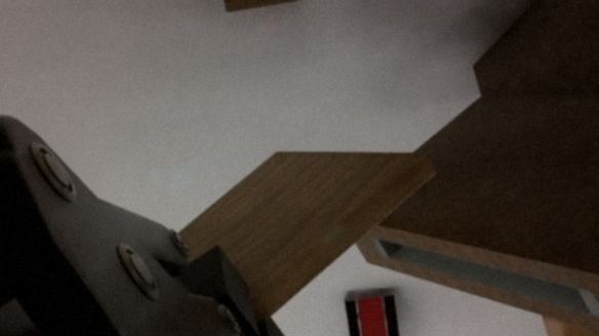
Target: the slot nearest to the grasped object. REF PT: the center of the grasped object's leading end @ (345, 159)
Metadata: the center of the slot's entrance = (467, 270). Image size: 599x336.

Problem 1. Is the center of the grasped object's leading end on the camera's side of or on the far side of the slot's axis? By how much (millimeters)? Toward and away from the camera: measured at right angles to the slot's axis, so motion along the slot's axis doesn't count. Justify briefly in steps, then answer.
Leading end at (345, 159), slot at (467, 270)
Gap along the axis ≈ 2.5 mm
Pushed straight in, it lands at (355, 151)
Its miss has a component of 5.4 px away from the camera
Scale that way ≈ 2.23 px/mm
Offset = 5.4 / 2.23 = 2.4 mm
Answer: Far side, 2.4 mm
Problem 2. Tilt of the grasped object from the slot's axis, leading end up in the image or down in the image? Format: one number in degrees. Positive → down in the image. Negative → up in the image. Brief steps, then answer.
Leading end at (345, 159)
20 mm back along its center line: (260, 231)
If it were straight, that would be at (259, 229)
The difference has a component of 2.3 px down in the image
At about 5.84 px/mm, that's 2.3 / 5.84 = 0.4 mm
Its tail end leans asin(0.4 / 20) = 1° that way, so its leading end points up in the image
Answer: -1
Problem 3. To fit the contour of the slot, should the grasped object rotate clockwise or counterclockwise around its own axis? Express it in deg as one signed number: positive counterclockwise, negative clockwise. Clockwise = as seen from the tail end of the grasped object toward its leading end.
-3
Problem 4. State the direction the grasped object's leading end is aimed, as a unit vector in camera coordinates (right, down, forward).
[0.75, -0.62, 0.21]
